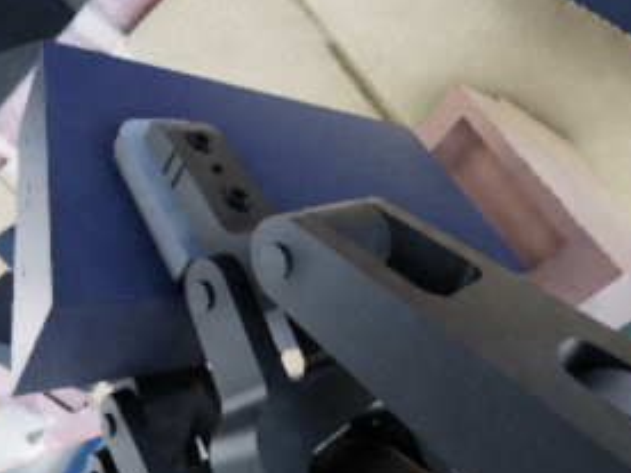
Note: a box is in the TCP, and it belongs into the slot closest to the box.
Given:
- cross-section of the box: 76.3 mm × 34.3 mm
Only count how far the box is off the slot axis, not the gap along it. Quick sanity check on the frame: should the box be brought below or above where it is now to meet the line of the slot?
Above
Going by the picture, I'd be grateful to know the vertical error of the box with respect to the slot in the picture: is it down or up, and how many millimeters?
Down, 12.8 mm
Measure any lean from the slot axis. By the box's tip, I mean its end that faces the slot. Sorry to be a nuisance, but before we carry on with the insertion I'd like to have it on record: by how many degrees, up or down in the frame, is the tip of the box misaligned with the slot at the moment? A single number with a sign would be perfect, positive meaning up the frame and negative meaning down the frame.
+7°
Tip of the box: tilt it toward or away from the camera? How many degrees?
Toward, 14°
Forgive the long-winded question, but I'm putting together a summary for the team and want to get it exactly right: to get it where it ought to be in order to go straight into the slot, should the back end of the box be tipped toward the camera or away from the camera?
Away
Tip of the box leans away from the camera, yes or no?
Yes
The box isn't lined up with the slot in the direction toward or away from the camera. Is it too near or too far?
Too near
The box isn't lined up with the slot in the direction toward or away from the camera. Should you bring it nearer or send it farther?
Farther
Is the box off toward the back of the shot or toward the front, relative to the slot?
Toward the front
